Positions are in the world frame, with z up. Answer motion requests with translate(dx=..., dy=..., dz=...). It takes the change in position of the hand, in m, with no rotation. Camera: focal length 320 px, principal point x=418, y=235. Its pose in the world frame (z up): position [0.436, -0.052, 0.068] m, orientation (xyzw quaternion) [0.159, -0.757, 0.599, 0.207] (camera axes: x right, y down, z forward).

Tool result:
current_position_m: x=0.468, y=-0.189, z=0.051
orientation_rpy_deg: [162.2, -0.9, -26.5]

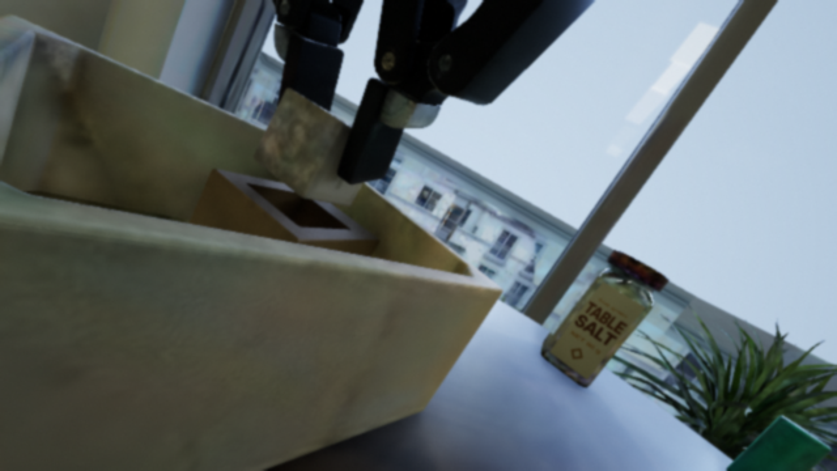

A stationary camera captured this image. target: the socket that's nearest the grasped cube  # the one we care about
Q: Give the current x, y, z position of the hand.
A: x=0.468, y=-0.189, z=0.051
